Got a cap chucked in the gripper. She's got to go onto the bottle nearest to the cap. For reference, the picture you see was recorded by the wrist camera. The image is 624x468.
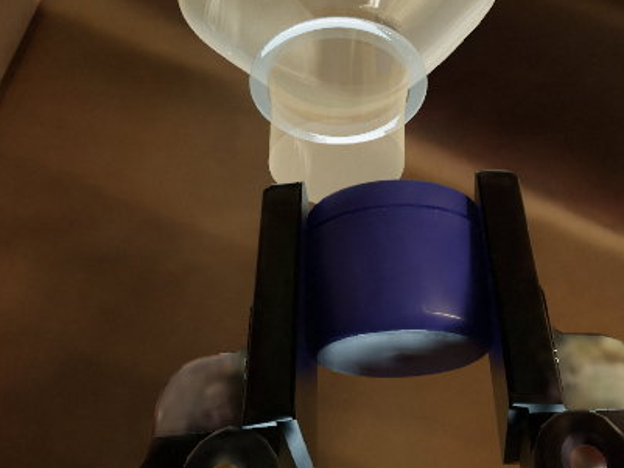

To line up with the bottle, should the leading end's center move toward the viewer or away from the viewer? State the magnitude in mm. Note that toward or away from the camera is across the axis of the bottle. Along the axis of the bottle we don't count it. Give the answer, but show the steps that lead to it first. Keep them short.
Leading end at [392, 217], bottle at [337, 165]
Gap along the axis ≈ 6.4 mm
Pushed straight on, it lands at [391, 186]
Its miss has a component of 21.8 px away from the viewer
Scale that way ≈ 3.61 px/mm
Offset = 21.8 / 3.61 = 6.0 mm
Final answer: Toward, 6.0 mm

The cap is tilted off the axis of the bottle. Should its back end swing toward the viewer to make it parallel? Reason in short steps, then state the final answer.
Leading end at [392, 217]
20 mm back along its center line: [399, 343]
If it were straight, that would be at [398, 333]
The difference has a component of 11.6 px away from the viewer
At about 3.23 px/mm, that's 11.6 / 3.23 = 3.6 mm
Its back end leans asin(3.6 / 20) = 10° that way, so its leading end points toward the viewer
Final answer: Yes

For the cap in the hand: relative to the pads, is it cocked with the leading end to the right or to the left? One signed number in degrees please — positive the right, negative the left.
0

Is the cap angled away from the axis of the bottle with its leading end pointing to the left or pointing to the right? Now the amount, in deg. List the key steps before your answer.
Leading end at [392, 217]
20 mm back along its center line: [399, 343]
If it were straight, that would be at [398, 333]
The difference has a component of 2.0 px to the right
At about 6.7 px/mm, that's 2.0 / 6.7 = 0.3 mm
Its back end leans asin(0.3 / 20) = 1° that way, so its leading end points to the left
Final answer: Left, 1°

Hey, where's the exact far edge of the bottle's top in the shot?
[339, 205]

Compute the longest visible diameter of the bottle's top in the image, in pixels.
135 px

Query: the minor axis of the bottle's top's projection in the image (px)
85 px

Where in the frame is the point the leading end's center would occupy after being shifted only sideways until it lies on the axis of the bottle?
[336, 196]

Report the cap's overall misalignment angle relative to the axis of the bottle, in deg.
10°
